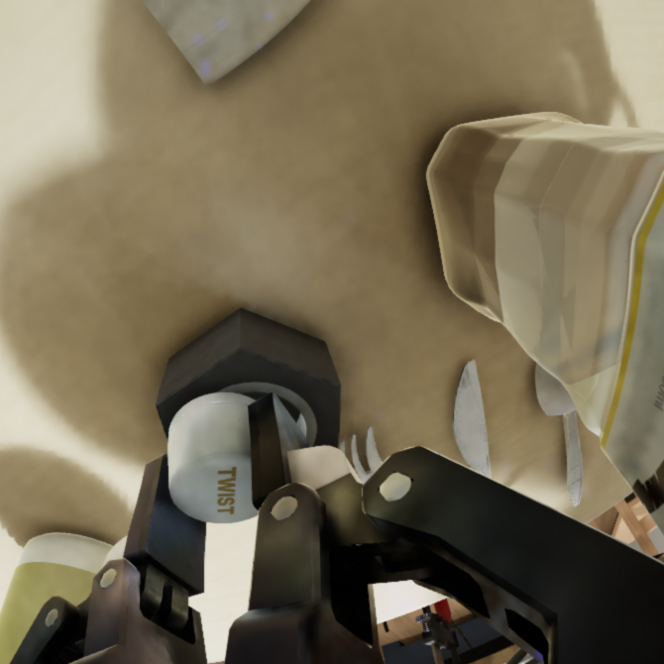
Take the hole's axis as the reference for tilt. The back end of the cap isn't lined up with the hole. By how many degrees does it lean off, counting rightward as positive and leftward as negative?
+5°
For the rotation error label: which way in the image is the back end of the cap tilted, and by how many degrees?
Right, 5°
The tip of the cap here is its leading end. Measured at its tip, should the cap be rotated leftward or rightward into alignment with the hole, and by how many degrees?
Rightward, 5°
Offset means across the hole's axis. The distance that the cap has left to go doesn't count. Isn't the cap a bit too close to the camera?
Yes
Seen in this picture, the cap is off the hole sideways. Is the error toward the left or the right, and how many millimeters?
Toward the left, 9.3 mm
